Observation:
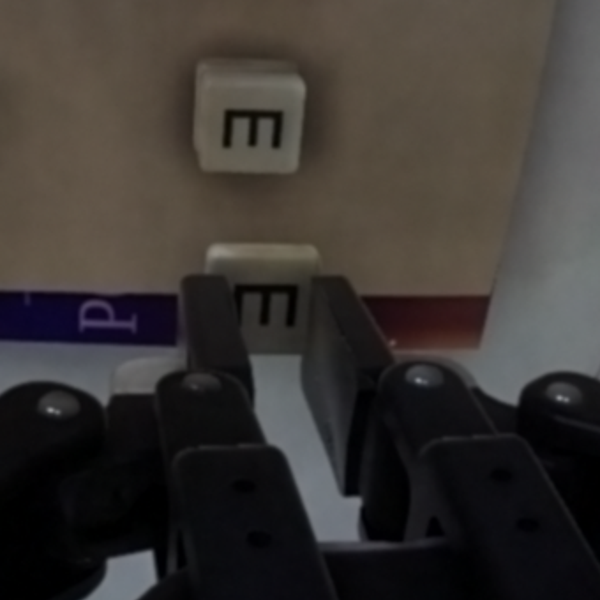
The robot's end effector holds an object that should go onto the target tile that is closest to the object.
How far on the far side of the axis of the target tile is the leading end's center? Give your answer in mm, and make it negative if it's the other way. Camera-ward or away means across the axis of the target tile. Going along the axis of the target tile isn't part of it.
18.4

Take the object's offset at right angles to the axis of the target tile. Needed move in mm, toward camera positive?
18.4 mm

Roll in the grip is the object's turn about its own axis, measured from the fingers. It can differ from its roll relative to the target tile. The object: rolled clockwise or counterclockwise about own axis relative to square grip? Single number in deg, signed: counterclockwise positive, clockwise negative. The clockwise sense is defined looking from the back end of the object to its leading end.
-1

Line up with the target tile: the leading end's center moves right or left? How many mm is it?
4.8 mm right

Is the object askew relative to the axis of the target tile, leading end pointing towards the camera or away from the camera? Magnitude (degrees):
12° away

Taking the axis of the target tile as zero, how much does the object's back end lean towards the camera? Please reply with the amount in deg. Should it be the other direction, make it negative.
12

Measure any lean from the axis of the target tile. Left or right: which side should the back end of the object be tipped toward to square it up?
Left
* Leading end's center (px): x=258, y=295
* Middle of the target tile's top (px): x=252, y=129
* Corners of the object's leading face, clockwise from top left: x=206, y=242, x=317, y=244, x=307, y=345, x=200, y=344
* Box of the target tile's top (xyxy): [198, 80, 307, 175]
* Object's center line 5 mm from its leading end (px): x=262, y=306
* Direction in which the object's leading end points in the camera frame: [-0.01, -0.30, 0.95]
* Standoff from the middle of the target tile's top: 27.2 mm
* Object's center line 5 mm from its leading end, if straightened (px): x=261, y=312
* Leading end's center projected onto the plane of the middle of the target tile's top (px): x=244, y=216
